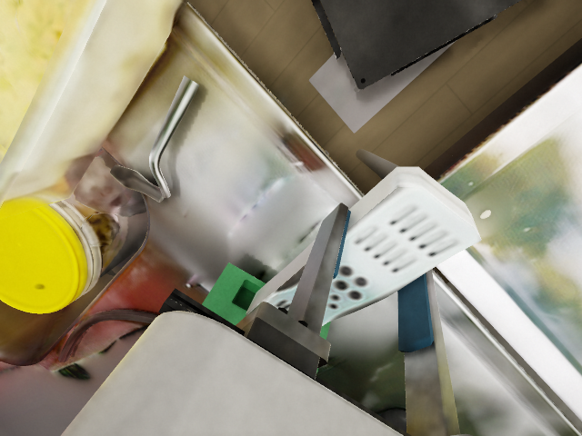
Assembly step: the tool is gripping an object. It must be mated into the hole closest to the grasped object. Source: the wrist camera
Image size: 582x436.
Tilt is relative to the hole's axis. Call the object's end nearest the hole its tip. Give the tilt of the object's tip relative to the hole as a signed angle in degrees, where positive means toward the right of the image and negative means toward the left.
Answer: -9.9°
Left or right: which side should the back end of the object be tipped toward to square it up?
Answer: Left
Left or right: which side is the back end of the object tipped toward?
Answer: Right
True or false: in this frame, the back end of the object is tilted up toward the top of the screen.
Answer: True
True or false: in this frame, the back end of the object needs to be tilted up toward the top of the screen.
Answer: False
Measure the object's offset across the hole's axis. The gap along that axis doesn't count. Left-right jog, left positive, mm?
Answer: 9.9 mm
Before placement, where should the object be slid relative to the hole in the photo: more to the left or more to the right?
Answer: It should be slid more to the left.
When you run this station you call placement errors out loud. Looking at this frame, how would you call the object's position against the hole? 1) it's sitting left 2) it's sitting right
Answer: 2
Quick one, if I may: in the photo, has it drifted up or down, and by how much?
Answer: Down, 14.0 mm
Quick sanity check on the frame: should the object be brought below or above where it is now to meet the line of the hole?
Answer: Above
